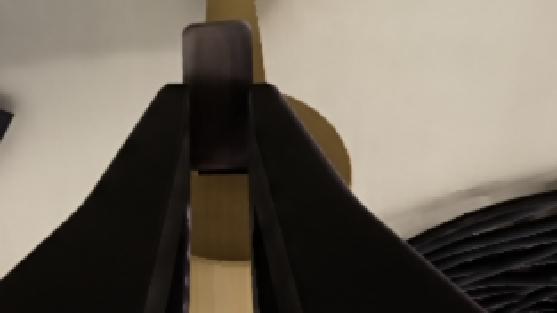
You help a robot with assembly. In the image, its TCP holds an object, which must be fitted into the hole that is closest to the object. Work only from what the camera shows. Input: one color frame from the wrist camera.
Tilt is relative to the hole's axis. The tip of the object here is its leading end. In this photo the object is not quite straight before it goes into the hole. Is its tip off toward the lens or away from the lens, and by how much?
Toward the lens, 16.5°
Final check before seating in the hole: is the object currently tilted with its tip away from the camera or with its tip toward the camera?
It is tilted with its tip 16.5° toward the camera.
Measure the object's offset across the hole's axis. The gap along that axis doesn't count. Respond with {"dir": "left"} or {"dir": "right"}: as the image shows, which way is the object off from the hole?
{"dir": "left"}
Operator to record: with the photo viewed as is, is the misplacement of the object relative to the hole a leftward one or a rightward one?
Leftward
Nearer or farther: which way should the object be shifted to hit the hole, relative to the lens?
Farther
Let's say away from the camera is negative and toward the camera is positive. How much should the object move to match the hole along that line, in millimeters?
-9.3 mm
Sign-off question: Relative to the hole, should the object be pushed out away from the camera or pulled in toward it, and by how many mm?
Out away from the camera, 9.3 mm
